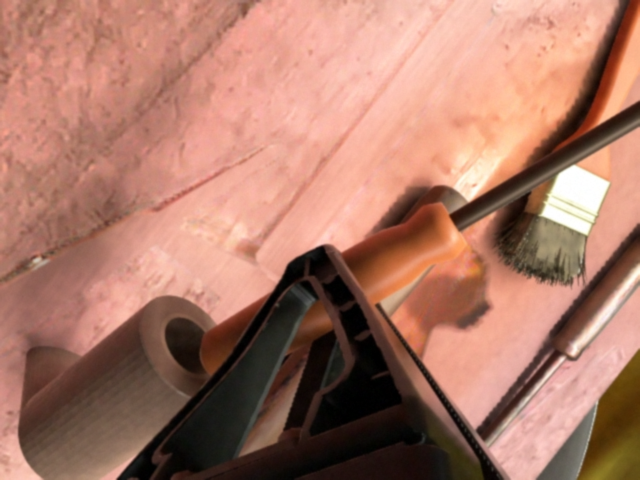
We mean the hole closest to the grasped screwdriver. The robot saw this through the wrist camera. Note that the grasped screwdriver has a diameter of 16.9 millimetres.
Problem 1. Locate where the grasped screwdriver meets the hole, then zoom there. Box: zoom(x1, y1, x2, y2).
zoom(70, 170, 380, 480)
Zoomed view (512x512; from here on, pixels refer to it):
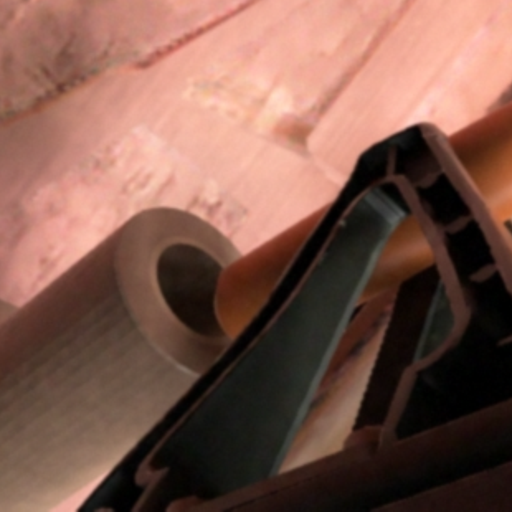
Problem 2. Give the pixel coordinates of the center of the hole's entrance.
[199, 289]
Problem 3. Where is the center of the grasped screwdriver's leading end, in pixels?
[231, 318]
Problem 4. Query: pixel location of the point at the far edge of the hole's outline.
[225, 271]
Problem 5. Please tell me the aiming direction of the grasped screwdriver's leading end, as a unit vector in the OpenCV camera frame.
[-0.82, 0.50, 0.27]
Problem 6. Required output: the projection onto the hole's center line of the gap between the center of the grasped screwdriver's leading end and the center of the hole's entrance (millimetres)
2.5 mm
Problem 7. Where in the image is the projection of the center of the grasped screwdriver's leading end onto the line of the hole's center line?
[209, 282]
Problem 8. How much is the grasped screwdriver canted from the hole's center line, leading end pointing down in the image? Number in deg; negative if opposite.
-5
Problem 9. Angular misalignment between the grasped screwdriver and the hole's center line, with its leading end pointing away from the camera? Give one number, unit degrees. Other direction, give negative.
-4
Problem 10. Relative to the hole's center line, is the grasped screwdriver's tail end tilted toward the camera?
No
